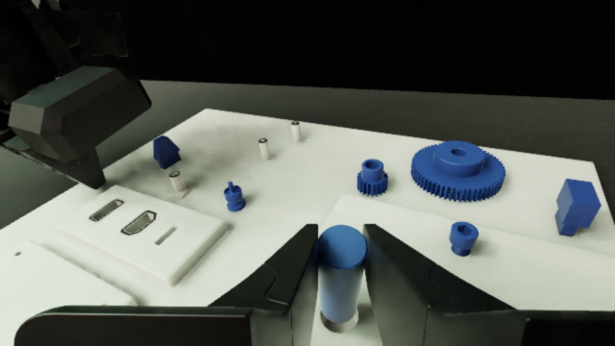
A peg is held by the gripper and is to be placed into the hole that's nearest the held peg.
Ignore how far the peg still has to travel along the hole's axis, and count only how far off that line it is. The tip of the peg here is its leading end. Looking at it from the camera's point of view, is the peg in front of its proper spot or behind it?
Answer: front
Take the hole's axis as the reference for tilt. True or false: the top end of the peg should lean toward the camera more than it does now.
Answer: False
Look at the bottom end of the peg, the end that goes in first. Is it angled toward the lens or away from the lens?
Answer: away
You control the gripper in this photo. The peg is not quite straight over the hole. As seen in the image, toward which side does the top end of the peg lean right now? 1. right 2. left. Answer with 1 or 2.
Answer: 1
